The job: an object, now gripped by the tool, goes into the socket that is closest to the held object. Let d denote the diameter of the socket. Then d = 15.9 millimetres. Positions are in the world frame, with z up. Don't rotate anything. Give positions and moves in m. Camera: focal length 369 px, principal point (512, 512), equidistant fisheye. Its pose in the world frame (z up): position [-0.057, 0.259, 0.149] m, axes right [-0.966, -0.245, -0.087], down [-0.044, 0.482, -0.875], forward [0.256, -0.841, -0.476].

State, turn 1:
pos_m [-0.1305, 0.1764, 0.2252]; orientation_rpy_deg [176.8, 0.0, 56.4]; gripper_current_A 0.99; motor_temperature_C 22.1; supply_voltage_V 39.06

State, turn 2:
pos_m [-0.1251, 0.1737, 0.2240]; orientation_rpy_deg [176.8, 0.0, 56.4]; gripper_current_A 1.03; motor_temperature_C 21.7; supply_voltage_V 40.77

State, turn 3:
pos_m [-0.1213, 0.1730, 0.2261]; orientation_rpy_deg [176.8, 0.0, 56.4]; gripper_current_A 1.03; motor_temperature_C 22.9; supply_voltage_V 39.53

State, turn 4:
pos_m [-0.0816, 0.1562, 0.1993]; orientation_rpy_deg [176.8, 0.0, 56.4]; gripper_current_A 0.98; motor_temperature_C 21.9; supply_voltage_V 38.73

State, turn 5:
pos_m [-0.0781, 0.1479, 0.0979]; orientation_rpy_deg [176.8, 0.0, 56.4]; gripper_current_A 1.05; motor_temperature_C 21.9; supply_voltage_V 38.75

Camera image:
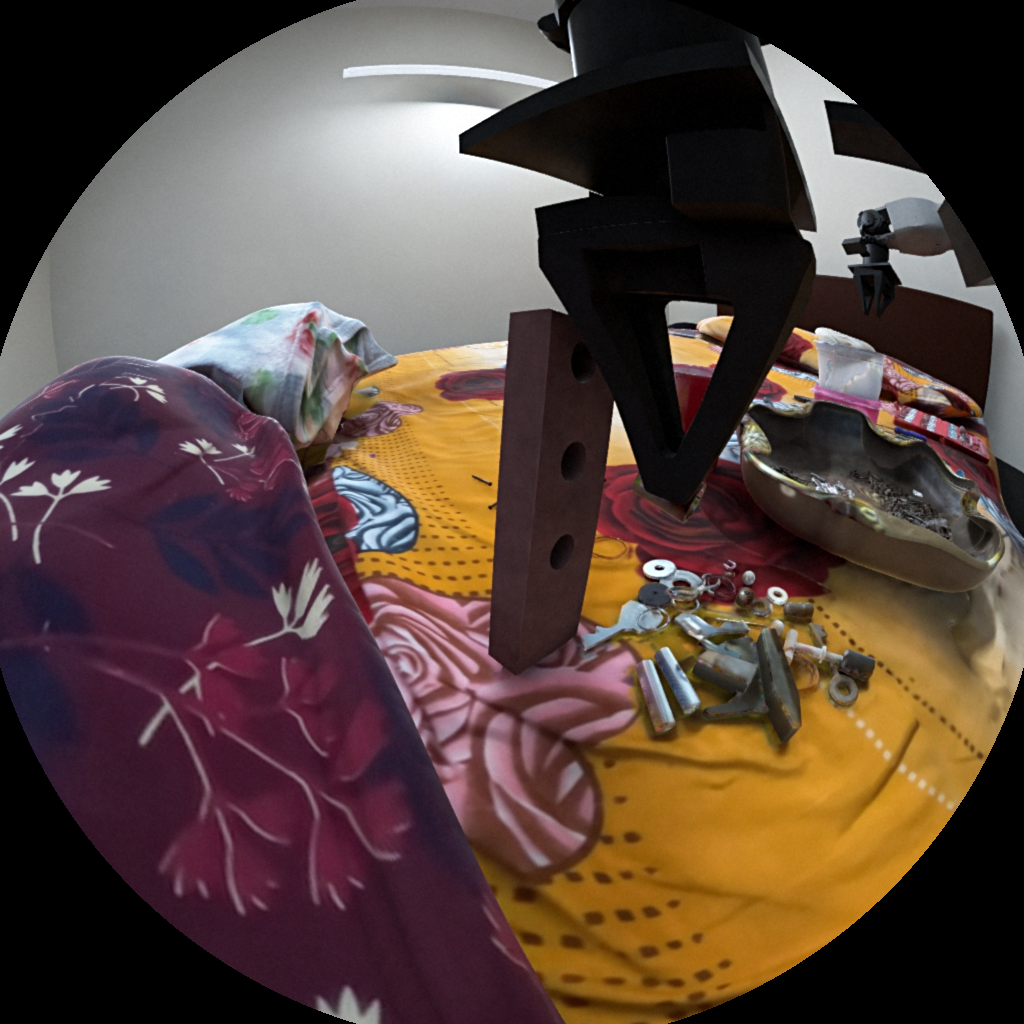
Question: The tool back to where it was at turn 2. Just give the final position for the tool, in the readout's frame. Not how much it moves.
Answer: [-0.1251, 0.1737, 0.2240]
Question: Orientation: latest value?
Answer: [176.8, 0.0, 56.4]
